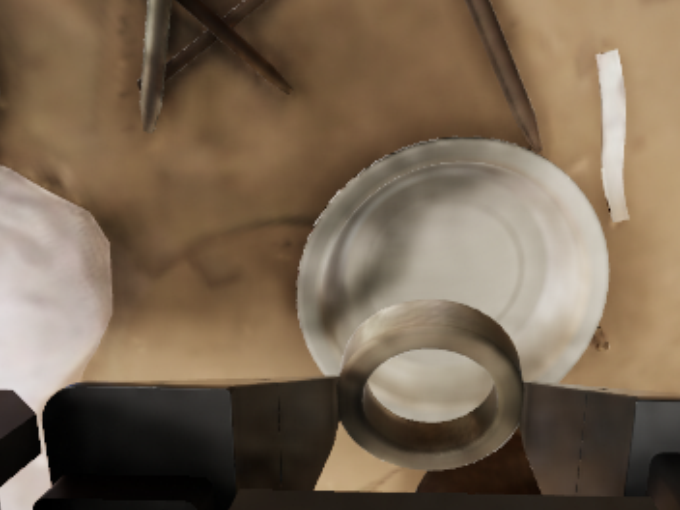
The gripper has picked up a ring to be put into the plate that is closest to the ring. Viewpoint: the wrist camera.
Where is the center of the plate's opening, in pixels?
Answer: (459, 299)

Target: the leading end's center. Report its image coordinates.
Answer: (431, 372)

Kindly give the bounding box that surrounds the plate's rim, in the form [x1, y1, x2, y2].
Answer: [309, 150, 599, 421]

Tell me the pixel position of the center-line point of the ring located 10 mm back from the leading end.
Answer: (430, 396)

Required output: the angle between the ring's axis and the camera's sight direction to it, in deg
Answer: 39°

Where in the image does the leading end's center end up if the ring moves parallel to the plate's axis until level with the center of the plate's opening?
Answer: (413, 313)

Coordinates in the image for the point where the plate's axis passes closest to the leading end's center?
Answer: (485, 355)

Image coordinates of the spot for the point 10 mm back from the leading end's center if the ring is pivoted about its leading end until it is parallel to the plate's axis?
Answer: (436, 392)

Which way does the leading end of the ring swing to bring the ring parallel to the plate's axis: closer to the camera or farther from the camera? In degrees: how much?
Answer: farther, 4°

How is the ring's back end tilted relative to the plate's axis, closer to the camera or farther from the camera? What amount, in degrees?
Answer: farther, 4°

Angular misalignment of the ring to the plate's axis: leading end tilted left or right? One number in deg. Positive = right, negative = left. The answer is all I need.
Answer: 11

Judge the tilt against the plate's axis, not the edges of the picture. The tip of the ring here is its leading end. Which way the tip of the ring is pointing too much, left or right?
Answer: It points too much to the right.
